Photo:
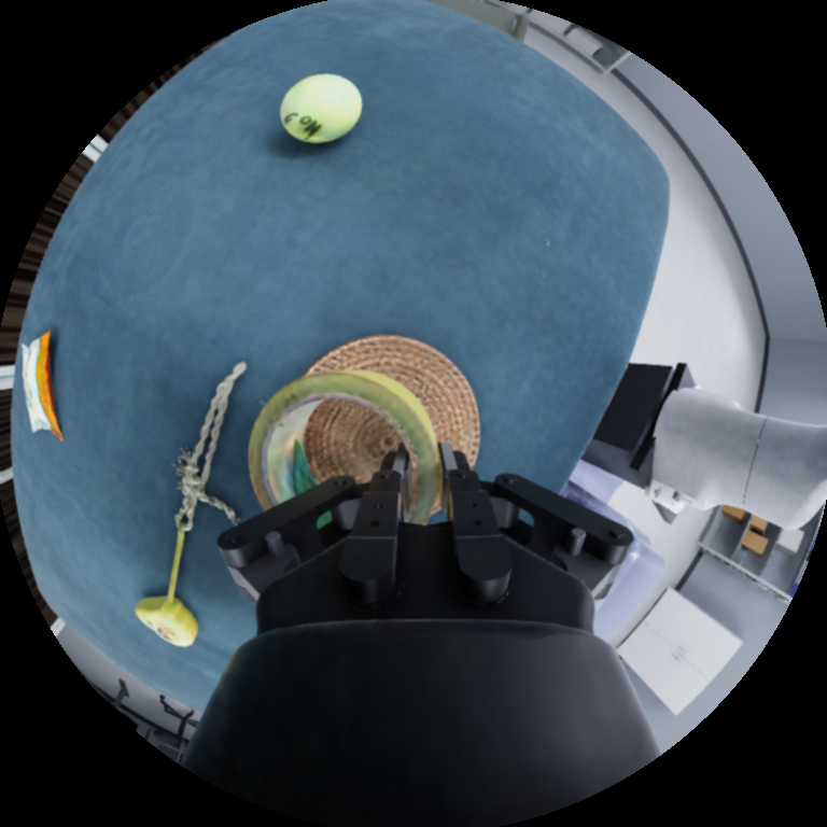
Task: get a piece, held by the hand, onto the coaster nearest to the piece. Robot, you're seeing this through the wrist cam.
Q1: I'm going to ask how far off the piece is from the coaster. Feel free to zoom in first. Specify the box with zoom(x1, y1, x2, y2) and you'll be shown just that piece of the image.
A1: zoom(190, 260, 560, 630)
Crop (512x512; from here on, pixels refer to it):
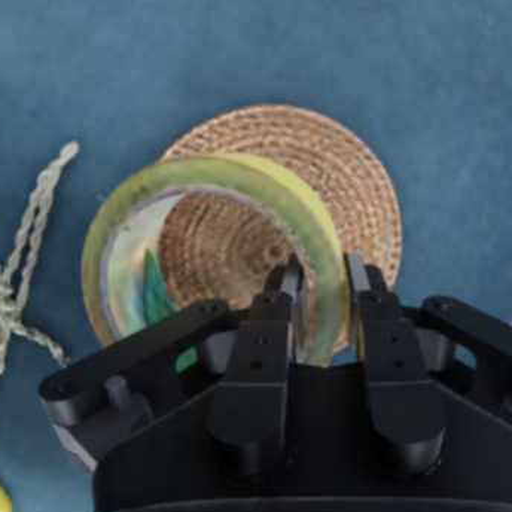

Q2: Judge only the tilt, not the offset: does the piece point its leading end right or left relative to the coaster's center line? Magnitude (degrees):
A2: right, 12.8 degrees

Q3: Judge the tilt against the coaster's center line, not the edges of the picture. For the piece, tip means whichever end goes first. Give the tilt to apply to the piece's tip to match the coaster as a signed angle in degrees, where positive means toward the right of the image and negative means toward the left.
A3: -12.8°

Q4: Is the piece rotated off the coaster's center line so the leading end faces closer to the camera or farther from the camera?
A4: farther

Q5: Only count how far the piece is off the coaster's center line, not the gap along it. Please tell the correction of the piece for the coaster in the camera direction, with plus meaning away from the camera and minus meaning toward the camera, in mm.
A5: +6 mm
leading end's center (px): (232, 262)
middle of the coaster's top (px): (269, 250)
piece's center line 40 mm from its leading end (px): (208, 292)
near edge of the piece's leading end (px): (214, 153)
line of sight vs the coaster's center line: 16.1 degrees
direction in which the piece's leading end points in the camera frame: [0.04, -0.17, 0.99]

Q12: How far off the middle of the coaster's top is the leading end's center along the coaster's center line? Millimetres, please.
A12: Can't tell exactly at this size: about 25 to 48 mm. A closer look would settle it.
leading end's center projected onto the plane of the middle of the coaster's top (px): (232, 246)
